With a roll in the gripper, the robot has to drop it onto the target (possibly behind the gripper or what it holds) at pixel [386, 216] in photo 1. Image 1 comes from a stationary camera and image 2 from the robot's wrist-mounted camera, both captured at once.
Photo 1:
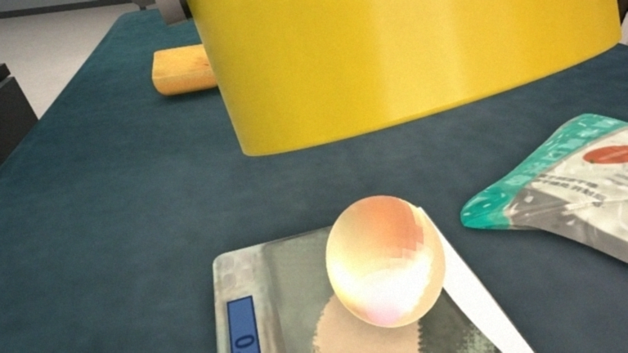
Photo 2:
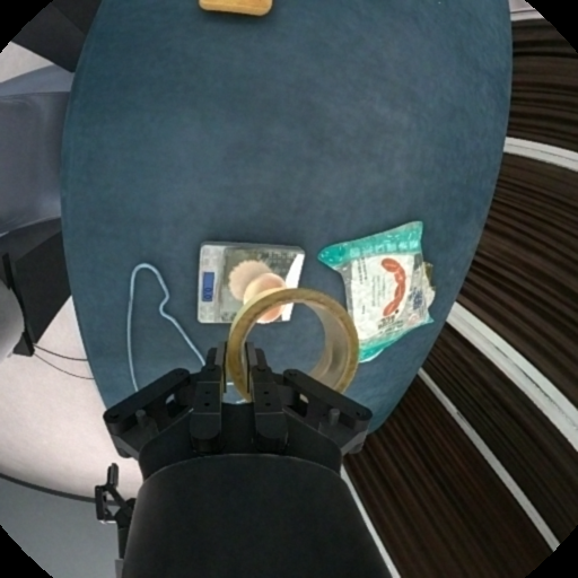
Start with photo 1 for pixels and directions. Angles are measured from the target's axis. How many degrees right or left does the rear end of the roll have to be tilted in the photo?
19.4° right.

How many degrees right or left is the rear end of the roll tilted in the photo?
19.4° left.

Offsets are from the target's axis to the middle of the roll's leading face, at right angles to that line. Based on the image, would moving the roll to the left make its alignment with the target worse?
No

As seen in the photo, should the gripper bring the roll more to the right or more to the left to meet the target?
It should bring it more to the left.

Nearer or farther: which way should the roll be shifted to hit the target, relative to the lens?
Farther

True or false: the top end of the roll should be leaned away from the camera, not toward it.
False

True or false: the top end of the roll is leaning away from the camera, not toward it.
True

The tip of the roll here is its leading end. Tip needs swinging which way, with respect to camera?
Away from the camera.
